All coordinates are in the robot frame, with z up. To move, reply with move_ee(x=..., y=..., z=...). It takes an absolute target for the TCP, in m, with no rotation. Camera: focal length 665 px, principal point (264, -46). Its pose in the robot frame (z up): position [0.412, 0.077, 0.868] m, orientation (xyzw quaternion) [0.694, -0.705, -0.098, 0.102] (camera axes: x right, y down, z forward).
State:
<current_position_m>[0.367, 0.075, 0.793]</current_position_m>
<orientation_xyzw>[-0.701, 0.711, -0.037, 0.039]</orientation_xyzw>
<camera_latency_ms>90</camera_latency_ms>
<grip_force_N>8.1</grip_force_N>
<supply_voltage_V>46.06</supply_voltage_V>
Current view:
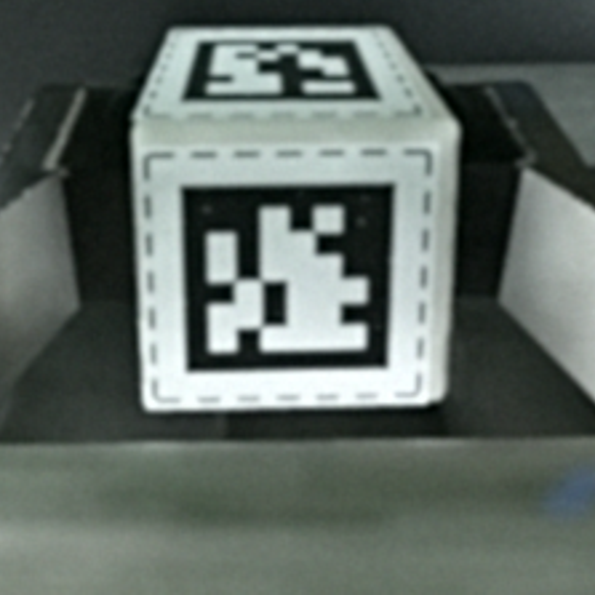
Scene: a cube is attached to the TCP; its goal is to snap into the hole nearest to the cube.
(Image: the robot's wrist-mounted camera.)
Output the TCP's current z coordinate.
0.793 m

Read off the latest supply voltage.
46.06 V

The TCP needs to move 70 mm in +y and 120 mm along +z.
move_ee(x=0.367, y=0.145, z=0.913)

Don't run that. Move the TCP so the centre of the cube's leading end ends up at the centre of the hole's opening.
move_ee(x=0.356, y=0.068, z=0.793)
